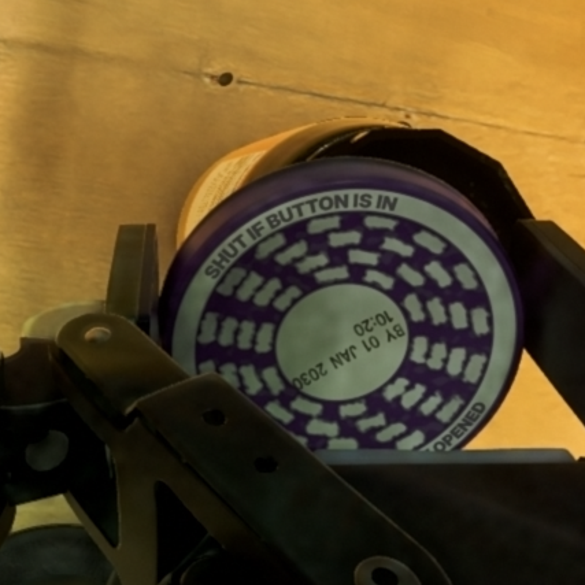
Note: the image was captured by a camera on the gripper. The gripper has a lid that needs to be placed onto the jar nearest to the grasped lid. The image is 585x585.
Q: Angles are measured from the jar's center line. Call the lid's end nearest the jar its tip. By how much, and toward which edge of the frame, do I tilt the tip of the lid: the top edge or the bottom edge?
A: 24° toward the bottom edge

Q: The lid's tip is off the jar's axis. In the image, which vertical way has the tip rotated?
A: Up

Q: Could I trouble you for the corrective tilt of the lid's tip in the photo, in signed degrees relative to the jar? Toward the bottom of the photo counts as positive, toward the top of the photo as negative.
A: +24°

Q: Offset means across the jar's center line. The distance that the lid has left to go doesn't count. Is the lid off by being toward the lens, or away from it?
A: Toward the lens, 21.2 mm.

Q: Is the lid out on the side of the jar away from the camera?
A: No

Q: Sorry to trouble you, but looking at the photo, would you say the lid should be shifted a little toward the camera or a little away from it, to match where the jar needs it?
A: away

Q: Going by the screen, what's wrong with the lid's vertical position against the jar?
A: It's low
